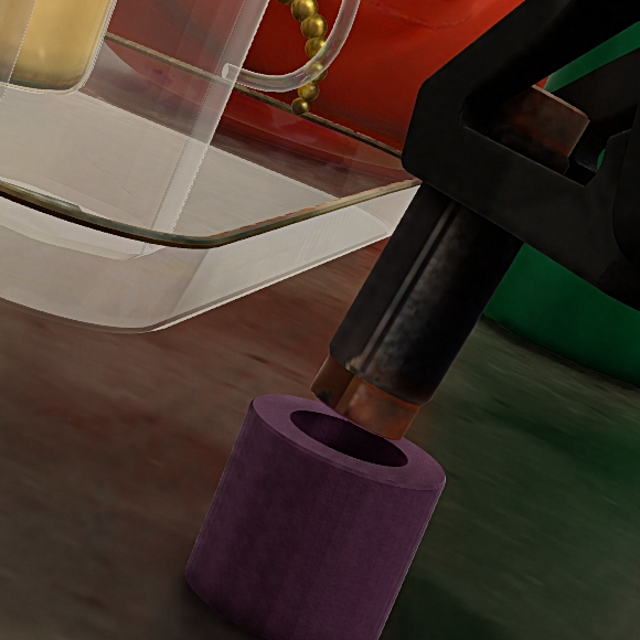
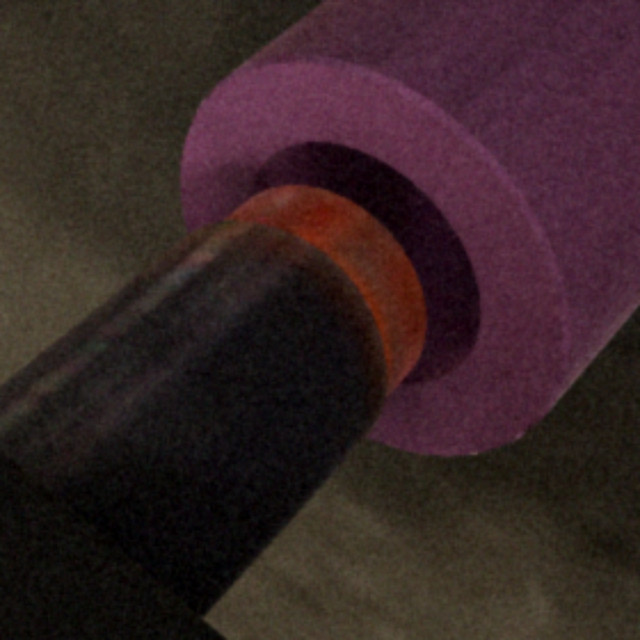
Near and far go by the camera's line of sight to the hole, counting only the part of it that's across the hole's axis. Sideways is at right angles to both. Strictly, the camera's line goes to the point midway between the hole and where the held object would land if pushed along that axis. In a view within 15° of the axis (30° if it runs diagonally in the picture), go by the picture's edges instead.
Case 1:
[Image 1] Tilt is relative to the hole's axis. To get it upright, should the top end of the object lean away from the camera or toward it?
toward
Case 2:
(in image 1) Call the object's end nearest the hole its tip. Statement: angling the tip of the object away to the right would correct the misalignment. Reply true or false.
true
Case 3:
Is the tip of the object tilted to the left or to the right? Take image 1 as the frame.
The tip is tilted to the left.
